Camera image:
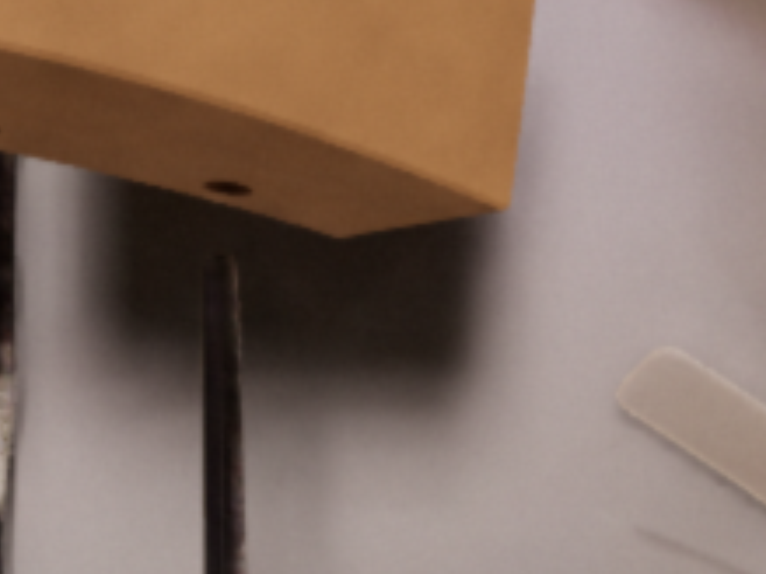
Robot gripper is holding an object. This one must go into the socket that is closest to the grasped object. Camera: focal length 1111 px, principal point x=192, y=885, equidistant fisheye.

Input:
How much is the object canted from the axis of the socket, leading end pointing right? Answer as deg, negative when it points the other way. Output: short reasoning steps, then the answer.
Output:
Leading end at x=219, y=255
30 mm back along its center line: x=224, y=517
If it were straight, that would be at x=178, y=521
The difference has a component of 42.8 px right
At about 9.53 px/mm, that's 42.8 / 9.53 = 4.5 mm
Its tail end leans asin(4.5 / 30) = 9° that way, so its leading end points left
So: -9
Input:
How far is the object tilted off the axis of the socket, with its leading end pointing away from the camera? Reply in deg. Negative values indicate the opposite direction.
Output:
14
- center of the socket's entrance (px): x=227, y=188
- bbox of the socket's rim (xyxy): [203, 180, 251, 195]
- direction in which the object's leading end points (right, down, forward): [-0.01, -0.99, -0.10]
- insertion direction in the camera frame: [0.14, -0.93, -0.34]
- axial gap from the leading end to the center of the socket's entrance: 7.3 mm
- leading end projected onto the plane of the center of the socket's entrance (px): x=228, y=193
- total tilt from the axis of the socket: 17°
